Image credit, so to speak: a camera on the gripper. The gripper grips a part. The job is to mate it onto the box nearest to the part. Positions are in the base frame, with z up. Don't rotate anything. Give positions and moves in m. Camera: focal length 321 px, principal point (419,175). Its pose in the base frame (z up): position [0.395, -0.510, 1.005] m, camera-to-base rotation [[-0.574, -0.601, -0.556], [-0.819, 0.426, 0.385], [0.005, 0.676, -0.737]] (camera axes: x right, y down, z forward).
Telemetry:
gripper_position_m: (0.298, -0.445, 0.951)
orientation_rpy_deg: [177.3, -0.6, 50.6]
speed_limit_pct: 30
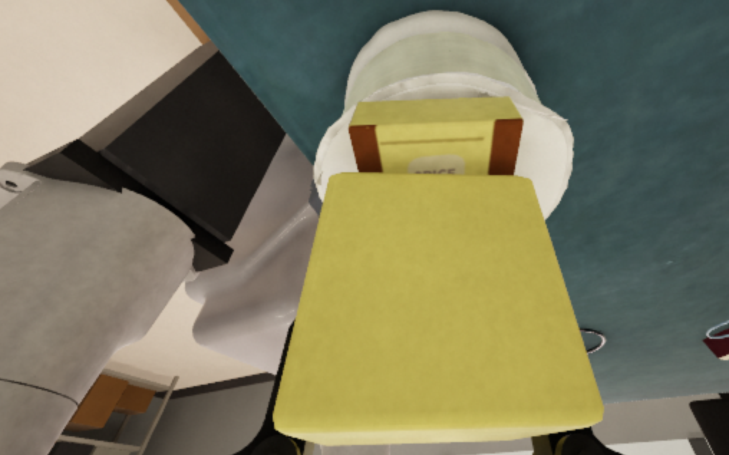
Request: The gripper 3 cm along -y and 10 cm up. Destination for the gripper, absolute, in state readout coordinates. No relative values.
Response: (0.298, -0.475, 1.051)

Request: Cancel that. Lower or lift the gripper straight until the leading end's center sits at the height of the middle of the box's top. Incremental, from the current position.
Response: (0.000, 0.000, -0.005)
